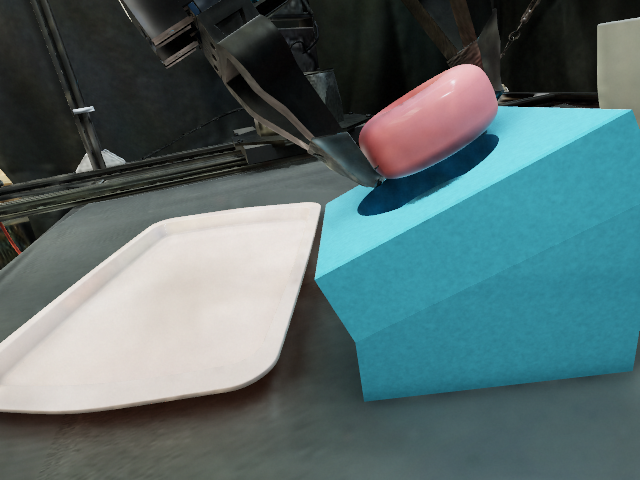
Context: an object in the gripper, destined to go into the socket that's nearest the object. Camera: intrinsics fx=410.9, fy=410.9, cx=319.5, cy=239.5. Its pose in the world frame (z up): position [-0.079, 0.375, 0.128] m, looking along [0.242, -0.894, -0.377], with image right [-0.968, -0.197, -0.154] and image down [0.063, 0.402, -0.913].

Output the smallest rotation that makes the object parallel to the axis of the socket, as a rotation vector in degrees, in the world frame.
[0, -1, 0]

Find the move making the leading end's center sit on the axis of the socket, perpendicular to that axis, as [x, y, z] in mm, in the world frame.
[8.7, 16.5, -3.5]
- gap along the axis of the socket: 3 mm

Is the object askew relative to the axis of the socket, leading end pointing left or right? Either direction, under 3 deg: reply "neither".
neither
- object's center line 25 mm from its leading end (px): [411, 98]
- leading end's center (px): [438, 149]
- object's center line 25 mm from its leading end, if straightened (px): [412, 97]
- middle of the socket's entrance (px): [422, 174]

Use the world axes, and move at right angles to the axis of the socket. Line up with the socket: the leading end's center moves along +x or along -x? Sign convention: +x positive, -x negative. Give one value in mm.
+9
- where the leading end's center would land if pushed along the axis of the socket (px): [441, 154]

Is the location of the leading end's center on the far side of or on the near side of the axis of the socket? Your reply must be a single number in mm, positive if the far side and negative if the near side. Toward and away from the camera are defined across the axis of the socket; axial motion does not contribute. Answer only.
+16

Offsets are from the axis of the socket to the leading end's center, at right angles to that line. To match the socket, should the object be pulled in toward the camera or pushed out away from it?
Pulled in

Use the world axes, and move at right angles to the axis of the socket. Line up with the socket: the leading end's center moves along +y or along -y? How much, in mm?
+y, 17 mm
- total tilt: 1 deg
